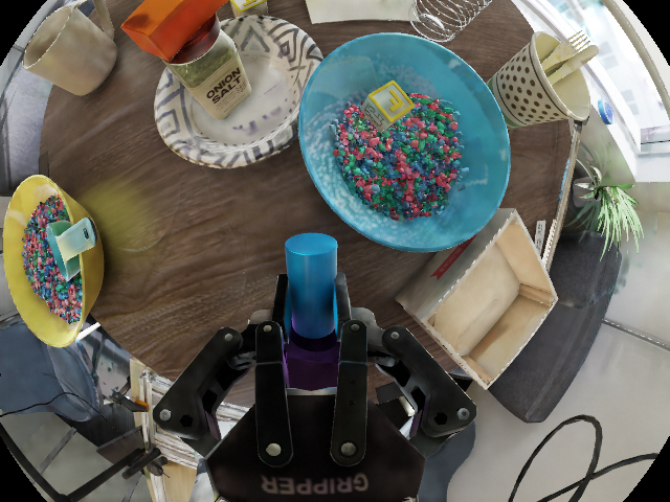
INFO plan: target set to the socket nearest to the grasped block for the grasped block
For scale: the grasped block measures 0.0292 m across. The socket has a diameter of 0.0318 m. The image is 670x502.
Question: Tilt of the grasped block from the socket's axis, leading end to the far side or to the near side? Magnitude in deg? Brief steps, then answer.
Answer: If it were straight, the grasped block would be seen about 53° from end-on
It's seen about 48° from end-on
Its back end leans 53 - 48 = 5° to the near side, so its leading end points to the far side
Final answer: far side, 5 degrees
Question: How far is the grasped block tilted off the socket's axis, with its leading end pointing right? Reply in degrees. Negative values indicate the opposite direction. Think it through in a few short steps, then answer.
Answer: Leading end at [314, 323]
50 mm back along its center line: [311, 258]
If it were straight, that would be at [325, 256]
The difference has a component of 13.2 px left
At about 1.73 px/mm, that's 13.2 / 1.73 = 7.6 mm
Its back end leans asin(7.6 / 50) = 9° that way, so its leading end points right
Final answer: +9
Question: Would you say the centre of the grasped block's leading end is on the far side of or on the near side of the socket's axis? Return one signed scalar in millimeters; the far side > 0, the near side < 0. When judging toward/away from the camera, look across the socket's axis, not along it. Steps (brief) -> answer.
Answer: Leading end at [314, 323], socket at [313, 335]
Gap along the axis ≈ 4.6 mm
Pushed straight in, it lands at [313, 329]
Its miss has a component of 6.1 px to the far side
Scale that way ≈ 0.93 px/mm
Offset = 6.1 / 0.93 = 6.6 mm
Final answer: +6.6
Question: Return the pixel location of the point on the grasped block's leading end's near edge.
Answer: [312, 339]
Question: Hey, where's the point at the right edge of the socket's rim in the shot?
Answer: [337, 339]
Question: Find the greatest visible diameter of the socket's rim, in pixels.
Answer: 48 px
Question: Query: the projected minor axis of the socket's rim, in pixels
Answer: 30 px
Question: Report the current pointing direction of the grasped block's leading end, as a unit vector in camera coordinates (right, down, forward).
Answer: [-0.01, 0.90, 0.44]
